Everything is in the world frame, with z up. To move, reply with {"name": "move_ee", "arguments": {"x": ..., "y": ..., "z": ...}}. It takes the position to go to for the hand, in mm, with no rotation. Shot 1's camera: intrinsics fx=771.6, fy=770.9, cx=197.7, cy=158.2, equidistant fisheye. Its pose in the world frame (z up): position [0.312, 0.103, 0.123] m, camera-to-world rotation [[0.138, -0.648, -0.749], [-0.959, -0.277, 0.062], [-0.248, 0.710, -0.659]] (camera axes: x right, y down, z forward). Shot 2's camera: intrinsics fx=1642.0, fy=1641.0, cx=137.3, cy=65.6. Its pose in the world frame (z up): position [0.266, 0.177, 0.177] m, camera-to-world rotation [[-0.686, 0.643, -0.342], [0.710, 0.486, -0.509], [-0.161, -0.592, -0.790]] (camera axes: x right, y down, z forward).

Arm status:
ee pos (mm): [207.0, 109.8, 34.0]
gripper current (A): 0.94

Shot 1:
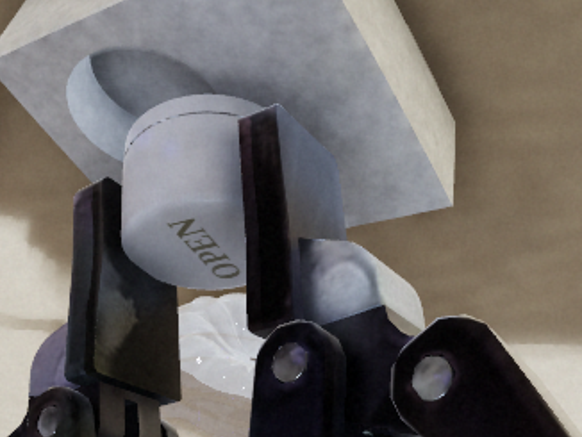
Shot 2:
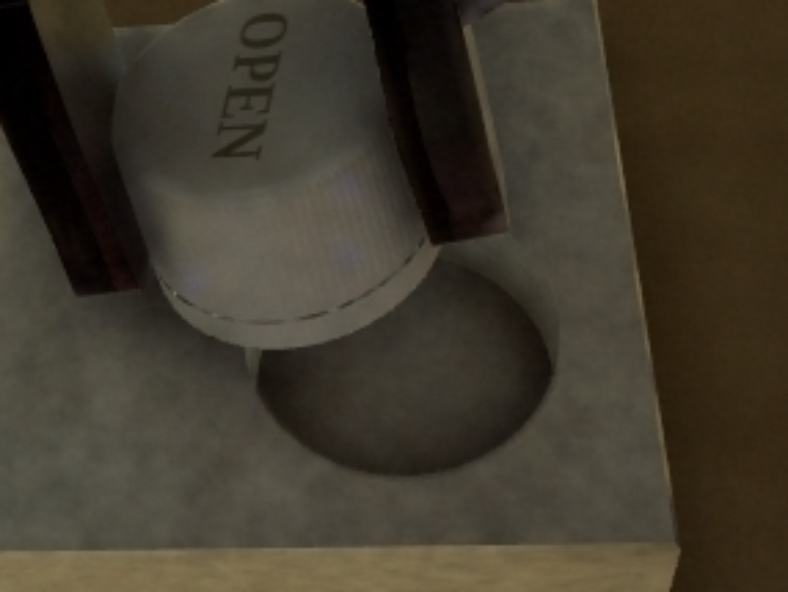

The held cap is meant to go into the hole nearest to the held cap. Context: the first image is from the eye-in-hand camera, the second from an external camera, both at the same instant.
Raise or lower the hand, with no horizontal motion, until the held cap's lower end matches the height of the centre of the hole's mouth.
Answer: {"name": "move_ee", "arguments": {"x": 207.0, "y": 109.8, "z": 30.0}}

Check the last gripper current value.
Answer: 0.94 A
